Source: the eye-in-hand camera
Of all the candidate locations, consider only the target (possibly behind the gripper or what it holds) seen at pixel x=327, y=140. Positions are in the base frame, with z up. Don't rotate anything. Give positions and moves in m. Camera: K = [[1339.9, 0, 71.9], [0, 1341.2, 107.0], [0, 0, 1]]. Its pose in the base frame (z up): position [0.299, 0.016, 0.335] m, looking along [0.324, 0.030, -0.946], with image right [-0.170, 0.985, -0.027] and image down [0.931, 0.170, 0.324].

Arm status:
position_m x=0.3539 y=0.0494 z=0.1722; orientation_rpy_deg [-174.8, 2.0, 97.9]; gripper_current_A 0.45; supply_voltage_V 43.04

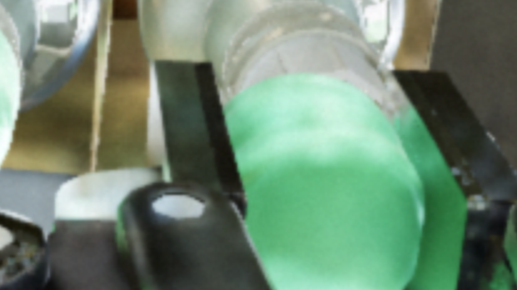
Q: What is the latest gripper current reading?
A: 0.45 A

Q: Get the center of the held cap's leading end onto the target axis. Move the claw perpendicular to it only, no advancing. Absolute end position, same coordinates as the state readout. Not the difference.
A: x=0.3543 y=0.0557 z=0.1722
